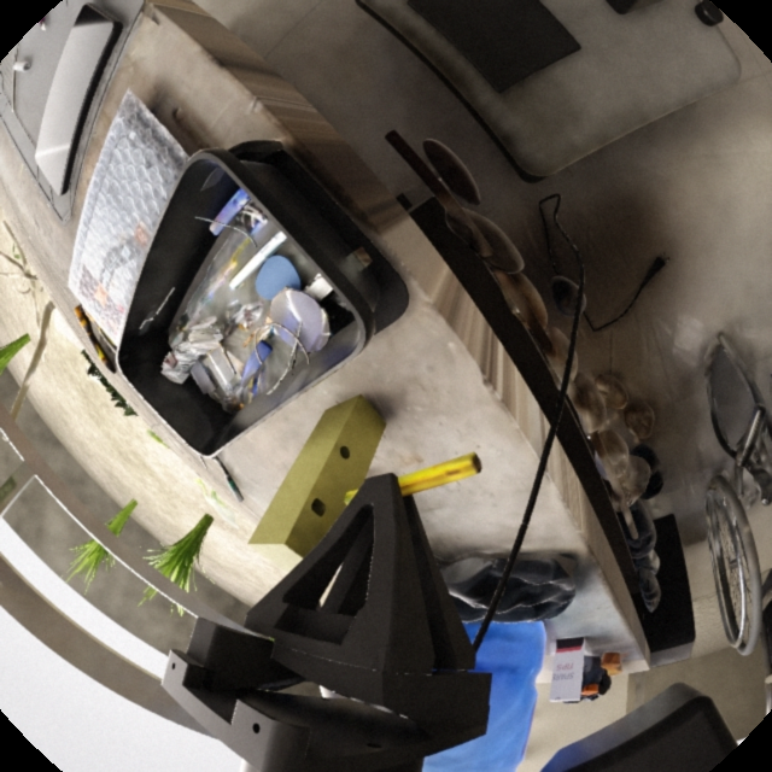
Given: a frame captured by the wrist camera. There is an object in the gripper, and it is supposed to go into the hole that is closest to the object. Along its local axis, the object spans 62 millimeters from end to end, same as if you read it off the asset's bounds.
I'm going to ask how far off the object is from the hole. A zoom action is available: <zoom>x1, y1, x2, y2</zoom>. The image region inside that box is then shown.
<zoom>250, 430, 380, 560</zoom>
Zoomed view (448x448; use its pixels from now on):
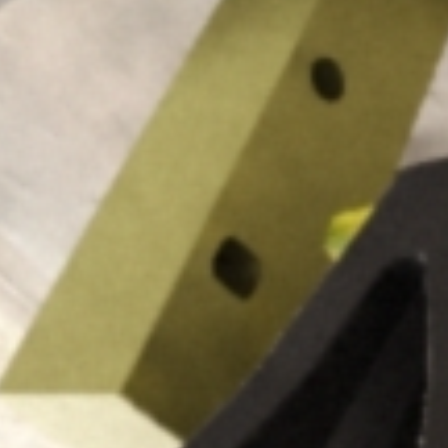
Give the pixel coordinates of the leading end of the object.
[341, 247]
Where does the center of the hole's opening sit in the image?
[237, 268]
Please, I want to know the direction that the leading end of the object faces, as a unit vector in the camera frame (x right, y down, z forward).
[-0.81, 0.39, 0.44]
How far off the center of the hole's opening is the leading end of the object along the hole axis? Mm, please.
20.8 mm
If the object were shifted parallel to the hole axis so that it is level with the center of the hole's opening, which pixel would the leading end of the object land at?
[237, 264]
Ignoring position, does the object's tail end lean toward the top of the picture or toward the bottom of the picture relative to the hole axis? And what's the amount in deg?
Unclear from this view: probably between 26.0 degrees up and 2.0 degrees down. A closer look or another angle would help.
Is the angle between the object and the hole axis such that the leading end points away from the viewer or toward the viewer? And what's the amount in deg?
Unclear from this view: probably between 19.0 degrees toward and 10.0 degrees away. A closer look or another angle would help.
